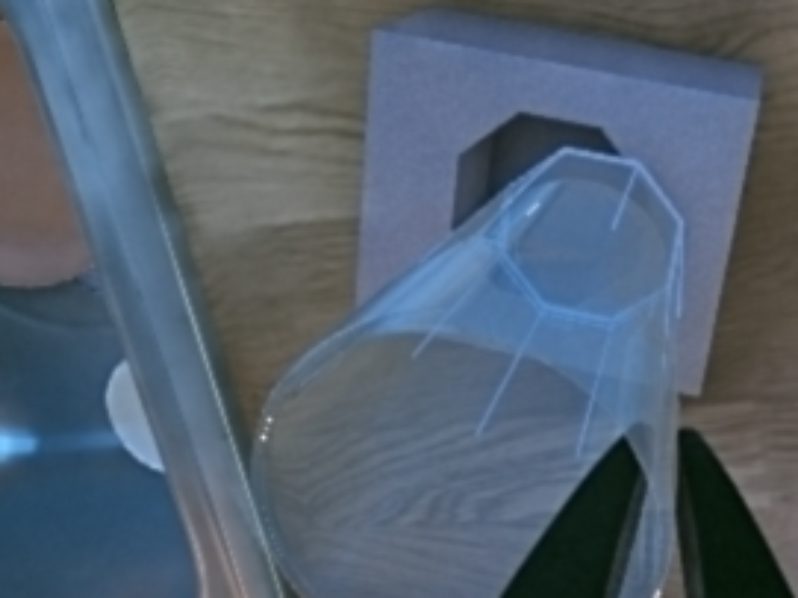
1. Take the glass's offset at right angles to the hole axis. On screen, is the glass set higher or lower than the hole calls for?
lower
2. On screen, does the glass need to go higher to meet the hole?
Yes
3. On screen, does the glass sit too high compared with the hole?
No
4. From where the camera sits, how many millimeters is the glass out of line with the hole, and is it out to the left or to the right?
14.9 mm, to the right
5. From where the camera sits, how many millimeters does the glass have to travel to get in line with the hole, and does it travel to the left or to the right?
14.9 mm, to the left
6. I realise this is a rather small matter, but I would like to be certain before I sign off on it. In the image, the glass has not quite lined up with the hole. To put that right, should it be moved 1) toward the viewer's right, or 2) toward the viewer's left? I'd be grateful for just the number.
2
